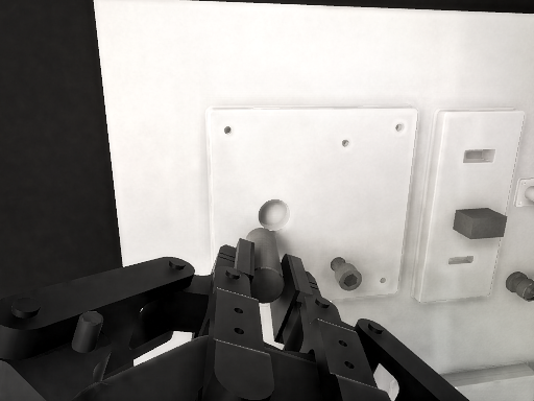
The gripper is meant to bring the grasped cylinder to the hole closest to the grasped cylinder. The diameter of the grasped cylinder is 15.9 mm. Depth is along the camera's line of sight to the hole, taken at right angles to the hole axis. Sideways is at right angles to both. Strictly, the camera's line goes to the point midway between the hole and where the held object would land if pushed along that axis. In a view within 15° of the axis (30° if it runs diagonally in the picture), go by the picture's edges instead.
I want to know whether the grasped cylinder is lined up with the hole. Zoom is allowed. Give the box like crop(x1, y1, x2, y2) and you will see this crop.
crop(190, 170, 330, 310)
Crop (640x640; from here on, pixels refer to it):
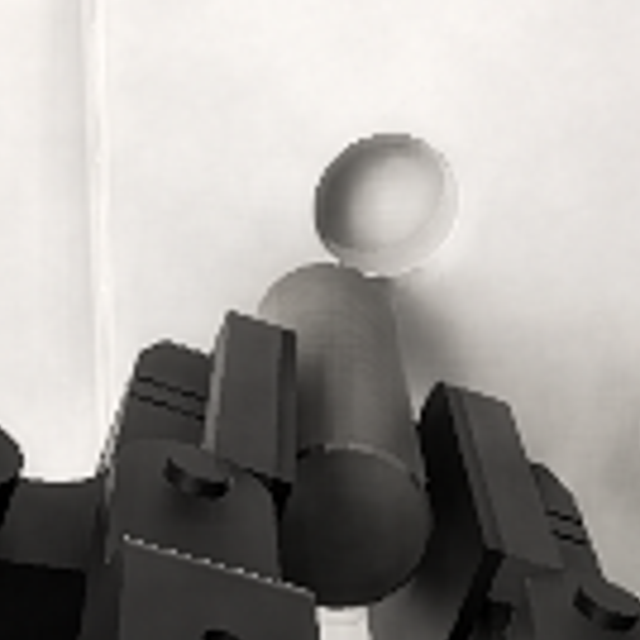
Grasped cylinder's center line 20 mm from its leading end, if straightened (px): (358, 405)

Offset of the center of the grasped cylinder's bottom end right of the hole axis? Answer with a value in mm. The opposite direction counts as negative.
-12.8

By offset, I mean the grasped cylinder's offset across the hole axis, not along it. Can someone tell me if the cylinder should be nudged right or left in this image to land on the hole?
It should be nudged right.

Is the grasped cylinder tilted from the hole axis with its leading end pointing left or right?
Right

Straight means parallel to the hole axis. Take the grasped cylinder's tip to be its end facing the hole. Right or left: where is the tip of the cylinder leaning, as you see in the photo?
right
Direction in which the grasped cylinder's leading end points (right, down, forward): [-0.04, -0.25, 0.97]
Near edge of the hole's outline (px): (355, 143)
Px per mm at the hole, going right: 8.6

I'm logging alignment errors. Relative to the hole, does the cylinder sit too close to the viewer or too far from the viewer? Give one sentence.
It sits too far from the viewer.
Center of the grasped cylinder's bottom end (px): (324, 328)
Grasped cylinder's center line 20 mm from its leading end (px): (330, 398)
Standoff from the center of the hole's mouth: 9.6 mm
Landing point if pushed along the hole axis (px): (310, 296)
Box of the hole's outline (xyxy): [313, 134, 458, 274]
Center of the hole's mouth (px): (386, 205)
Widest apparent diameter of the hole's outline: 149 px
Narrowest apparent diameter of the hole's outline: 135 px

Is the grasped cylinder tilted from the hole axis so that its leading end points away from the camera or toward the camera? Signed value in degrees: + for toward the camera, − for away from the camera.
-6
